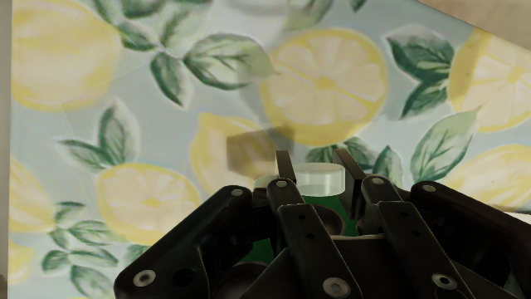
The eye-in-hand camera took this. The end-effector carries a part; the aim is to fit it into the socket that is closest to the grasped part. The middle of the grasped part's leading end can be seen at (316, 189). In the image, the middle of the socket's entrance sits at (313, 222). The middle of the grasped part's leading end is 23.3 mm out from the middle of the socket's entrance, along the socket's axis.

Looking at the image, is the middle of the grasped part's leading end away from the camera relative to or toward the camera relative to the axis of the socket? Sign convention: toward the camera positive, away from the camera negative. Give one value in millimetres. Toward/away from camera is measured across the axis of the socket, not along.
3.0
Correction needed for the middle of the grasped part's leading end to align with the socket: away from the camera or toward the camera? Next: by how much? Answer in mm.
away, 3.0 mm
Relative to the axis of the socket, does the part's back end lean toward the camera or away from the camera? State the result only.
away
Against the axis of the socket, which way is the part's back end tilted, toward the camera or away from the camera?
away
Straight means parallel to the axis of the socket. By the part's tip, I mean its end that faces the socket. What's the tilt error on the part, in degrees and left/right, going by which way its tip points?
4° right
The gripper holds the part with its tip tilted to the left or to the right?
The tip is tilted to the right.
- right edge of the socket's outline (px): (342, 225)
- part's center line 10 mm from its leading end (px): (316, 170)
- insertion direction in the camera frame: [0.02, 0.90, 0.44]
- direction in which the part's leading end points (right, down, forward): [0.03, 0.99, 0.11]
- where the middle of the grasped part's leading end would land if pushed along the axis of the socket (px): (314, 225)
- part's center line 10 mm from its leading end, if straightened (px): (317, 172)
